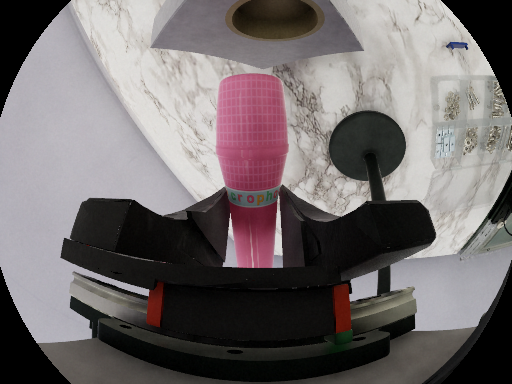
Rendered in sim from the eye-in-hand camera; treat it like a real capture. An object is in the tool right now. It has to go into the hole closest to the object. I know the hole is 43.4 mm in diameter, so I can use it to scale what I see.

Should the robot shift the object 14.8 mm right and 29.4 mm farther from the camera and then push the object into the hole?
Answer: No. That move goes the wrong way. Swing the object's rear end 4° closer to the camera, pivoting on its leading end. Move the object 14.8 mm right and 29.4 mm closer to the camera. Then push it straight in.
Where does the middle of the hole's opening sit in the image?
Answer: (275, 21)
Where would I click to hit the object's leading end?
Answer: (250, 79)
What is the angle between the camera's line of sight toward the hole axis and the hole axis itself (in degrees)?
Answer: 55
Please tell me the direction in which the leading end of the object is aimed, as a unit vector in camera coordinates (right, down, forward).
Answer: [-0.02, -0.92, -0.38]
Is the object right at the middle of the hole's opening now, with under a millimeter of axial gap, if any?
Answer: No
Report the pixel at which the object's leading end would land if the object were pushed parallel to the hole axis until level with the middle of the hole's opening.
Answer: (250, 44)
